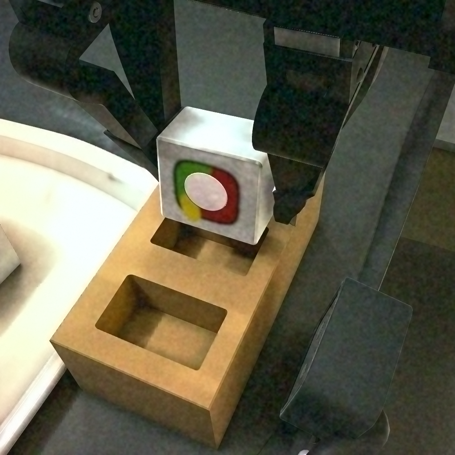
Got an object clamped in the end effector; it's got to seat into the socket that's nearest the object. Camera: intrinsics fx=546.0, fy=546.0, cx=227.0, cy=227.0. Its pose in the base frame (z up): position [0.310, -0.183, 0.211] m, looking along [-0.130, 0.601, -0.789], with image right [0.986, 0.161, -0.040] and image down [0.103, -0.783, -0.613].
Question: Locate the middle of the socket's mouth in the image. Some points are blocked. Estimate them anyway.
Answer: [209, 235]
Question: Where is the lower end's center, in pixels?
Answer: [218, 213]
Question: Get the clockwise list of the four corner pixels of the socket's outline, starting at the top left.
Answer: [177, 198], [270, 228], [245, 276], [148, 242]
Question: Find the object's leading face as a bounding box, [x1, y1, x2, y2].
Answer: [160, 184, 276, 247]
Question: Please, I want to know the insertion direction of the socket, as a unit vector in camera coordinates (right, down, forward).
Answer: [0.04, 0.61, 0.79]
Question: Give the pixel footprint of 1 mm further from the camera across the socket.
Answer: 2.1
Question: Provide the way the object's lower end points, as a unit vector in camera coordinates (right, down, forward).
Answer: [-0.02, 0.72, 0.69]
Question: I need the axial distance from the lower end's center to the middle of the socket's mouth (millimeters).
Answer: 11.4 mm
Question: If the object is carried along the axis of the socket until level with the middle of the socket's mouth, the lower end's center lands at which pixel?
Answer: [220, 232]
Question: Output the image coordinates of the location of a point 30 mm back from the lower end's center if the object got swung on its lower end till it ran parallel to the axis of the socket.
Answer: [214, 155]
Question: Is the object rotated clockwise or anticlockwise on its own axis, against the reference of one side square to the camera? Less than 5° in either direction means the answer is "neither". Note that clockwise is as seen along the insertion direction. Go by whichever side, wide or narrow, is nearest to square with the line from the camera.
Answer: clockwise
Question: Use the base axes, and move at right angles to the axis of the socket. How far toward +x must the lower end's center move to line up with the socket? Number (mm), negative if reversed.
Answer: -3.9
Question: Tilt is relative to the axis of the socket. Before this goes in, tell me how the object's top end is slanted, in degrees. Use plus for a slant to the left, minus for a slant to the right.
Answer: -4°
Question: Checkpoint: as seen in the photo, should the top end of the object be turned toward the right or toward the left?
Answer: left
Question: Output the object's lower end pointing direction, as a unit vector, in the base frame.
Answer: [-0.03, -0.16, -0.99]
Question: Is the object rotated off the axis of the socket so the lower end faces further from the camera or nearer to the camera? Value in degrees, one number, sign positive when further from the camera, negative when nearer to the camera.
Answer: -8
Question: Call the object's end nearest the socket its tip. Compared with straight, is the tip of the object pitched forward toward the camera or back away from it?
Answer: The tip is pitched forward toward the camera.
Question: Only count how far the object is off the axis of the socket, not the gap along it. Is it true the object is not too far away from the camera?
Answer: No
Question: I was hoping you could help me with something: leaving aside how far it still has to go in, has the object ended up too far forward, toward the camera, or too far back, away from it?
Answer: back
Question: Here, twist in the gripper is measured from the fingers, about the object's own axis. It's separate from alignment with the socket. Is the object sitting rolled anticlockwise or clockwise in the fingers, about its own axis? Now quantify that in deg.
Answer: anticlockwise, 4°
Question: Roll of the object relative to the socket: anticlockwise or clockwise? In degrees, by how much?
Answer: anticlockwise, 1°
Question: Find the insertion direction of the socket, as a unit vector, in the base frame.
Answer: [0.00, 0.00, -1.00]
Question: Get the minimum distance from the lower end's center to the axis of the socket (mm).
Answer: 4.3 mm
